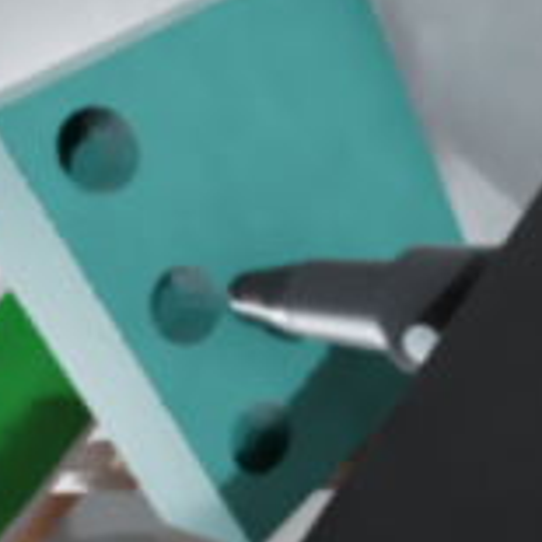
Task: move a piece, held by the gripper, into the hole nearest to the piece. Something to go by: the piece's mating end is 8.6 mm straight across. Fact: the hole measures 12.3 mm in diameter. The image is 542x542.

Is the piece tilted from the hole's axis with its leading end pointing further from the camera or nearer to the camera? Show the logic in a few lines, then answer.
If it were straight, the piece would be seen about 35° from end-on
It's seen about 39° from end-on
Its tail end leans 39 - 35 = 4° further from the camera, so its leading end points nearer to the camera
=> nearer

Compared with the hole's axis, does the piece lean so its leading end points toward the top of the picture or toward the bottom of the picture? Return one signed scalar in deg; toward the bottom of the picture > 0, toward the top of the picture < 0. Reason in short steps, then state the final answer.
Leading end at x=230, y=290
30 mm back along its center line: x=384, y=304
If it were straight, that would be at x=374, y=296
The difference has a component of 7.6 px toward the bottom of the picture
At about 8.01 px/mm, that's 7.6 / 8.01 = 0.9 mm
Its tail end leans asin(0.9 / 30) = 2° that way, so its leading end points toward the top of the picture
=> -2

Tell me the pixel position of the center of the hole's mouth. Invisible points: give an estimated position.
x=186, y=305

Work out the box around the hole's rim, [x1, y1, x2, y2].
[150, 264, 221, 345]

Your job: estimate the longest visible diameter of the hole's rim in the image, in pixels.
81 px

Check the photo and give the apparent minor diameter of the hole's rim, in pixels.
70 px

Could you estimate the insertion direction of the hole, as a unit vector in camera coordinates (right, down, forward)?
[-0.75, -0.02, 0.66]

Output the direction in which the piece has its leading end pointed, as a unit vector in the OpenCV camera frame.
[-0.79, -0.06, 0.61]

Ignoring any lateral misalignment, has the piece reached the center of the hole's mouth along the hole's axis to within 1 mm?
no

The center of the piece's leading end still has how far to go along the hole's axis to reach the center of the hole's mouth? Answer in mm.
10.3 mm

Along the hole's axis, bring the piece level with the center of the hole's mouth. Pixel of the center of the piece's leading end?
x=189, y=289
